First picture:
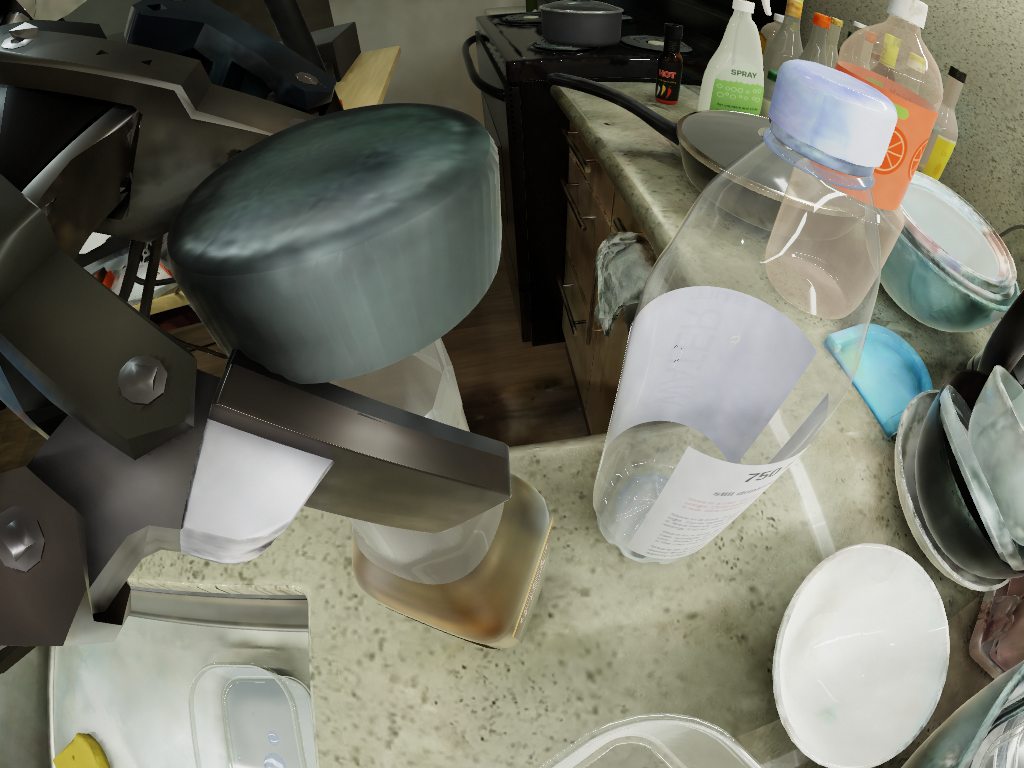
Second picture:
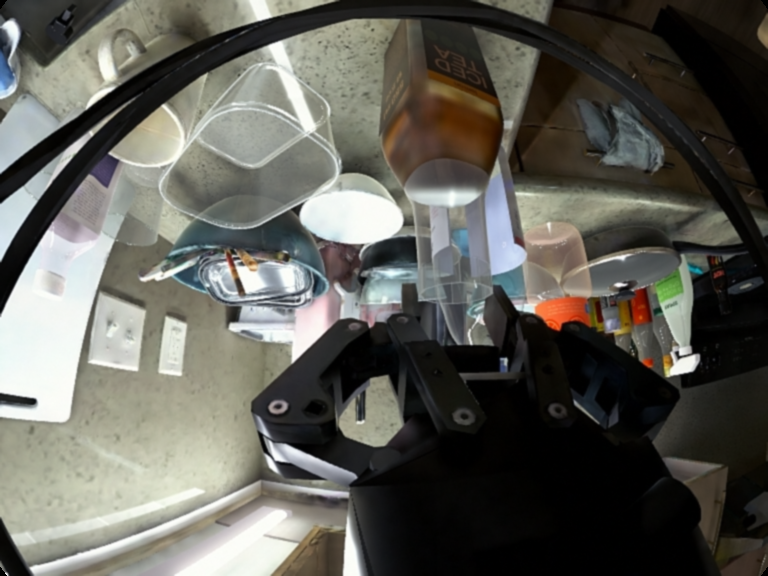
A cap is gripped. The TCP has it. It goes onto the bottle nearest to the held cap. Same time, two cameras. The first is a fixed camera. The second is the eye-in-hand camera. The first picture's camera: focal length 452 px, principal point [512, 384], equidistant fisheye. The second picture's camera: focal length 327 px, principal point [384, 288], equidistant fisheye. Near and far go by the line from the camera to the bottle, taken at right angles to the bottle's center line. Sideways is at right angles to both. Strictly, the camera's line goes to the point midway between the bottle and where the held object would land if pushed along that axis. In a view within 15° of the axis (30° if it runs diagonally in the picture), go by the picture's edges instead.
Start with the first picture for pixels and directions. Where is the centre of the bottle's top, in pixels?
[353, 380]
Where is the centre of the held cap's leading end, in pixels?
[348, 262]
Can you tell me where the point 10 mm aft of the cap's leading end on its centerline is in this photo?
[328, 200]
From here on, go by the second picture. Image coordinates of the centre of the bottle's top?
[455, 294]
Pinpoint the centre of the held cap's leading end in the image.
[456, 349]
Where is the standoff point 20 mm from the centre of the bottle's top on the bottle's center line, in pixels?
[457, 336]
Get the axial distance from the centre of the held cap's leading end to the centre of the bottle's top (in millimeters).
24.8
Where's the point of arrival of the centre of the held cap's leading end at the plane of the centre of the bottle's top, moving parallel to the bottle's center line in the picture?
[454, 298]
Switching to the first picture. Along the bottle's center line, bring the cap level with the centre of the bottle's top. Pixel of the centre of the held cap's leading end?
[393, 373]
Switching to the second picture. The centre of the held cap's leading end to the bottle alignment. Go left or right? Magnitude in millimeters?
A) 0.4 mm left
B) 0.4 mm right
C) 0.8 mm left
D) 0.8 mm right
D
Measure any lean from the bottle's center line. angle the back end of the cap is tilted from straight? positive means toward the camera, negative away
-2°
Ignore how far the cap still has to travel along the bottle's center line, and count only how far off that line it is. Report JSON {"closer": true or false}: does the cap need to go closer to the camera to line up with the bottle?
{"closer": true}
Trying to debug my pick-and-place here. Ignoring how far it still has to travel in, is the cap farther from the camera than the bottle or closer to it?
Farther
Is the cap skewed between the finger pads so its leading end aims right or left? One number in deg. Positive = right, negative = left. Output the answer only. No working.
0
